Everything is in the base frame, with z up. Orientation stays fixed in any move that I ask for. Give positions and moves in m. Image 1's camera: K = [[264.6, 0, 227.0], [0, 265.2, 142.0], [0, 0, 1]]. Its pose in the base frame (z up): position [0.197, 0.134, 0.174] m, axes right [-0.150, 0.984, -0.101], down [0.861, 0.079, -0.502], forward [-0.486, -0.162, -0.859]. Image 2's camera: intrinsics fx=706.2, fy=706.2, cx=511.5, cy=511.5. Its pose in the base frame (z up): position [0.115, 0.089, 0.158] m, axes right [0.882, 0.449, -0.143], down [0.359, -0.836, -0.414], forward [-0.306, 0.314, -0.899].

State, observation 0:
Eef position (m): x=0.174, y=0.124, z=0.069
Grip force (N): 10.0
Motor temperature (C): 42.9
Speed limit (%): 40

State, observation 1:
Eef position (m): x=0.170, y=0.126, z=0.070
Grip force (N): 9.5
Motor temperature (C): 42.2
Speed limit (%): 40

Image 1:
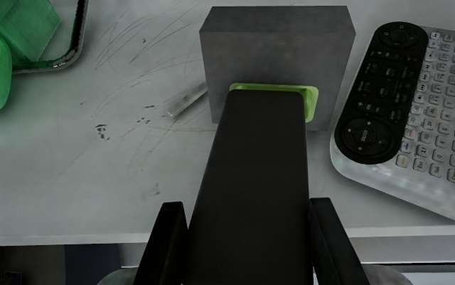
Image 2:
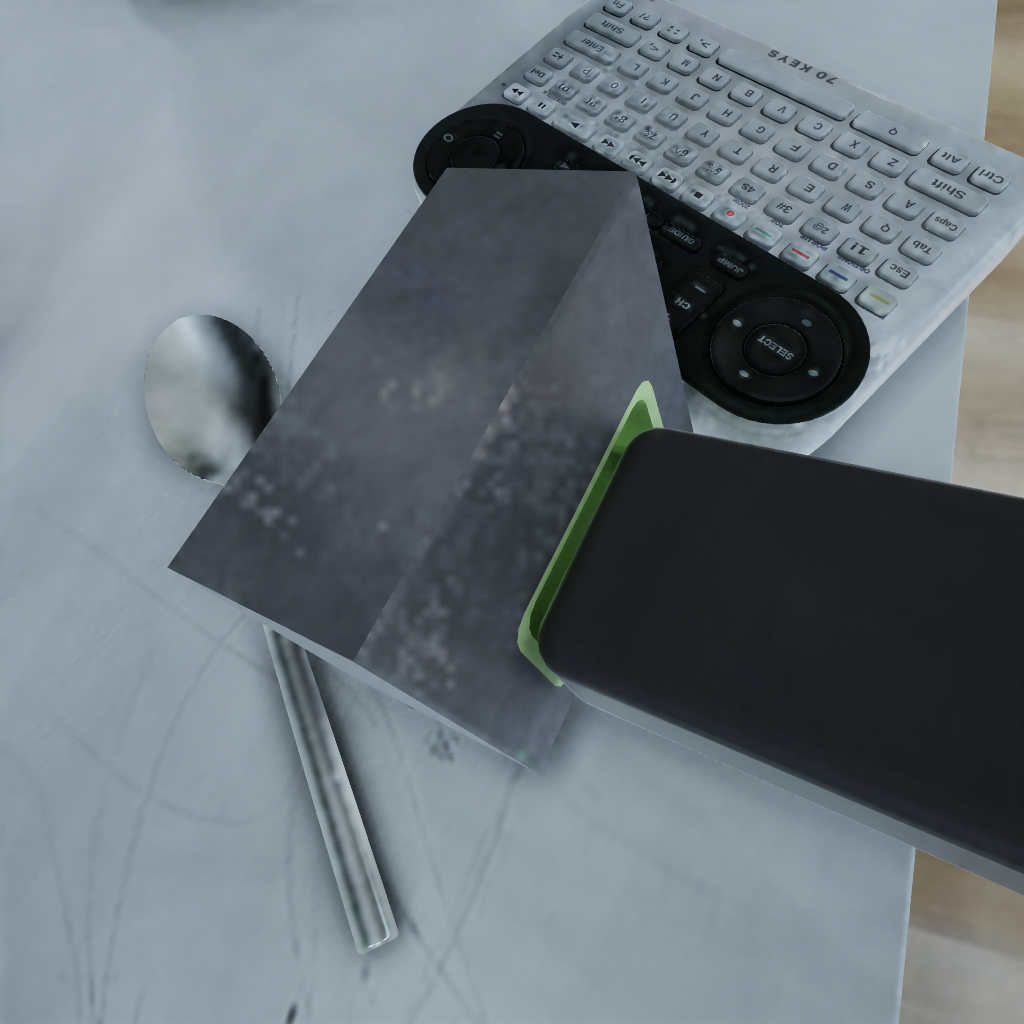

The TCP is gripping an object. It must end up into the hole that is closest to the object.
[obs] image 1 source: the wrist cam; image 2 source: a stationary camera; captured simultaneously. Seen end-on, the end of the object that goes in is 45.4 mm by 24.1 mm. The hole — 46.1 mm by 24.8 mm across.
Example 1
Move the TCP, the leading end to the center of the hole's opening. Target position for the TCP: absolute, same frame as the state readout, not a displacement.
x=0.169, y=0.130, z=0.069
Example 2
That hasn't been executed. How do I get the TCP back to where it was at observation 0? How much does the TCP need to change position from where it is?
x=0.004, y=-0.002, z=-0.001
